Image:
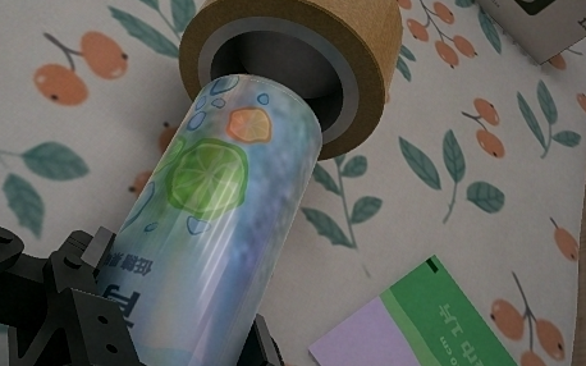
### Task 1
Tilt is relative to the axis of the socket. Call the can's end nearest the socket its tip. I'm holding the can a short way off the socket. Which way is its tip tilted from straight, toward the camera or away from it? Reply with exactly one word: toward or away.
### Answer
toward

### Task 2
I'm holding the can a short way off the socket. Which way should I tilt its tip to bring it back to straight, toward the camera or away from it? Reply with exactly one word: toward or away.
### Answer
away

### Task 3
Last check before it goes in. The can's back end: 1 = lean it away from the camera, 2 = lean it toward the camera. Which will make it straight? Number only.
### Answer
2

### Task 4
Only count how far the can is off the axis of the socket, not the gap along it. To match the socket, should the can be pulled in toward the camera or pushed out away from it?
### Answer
Pulled in
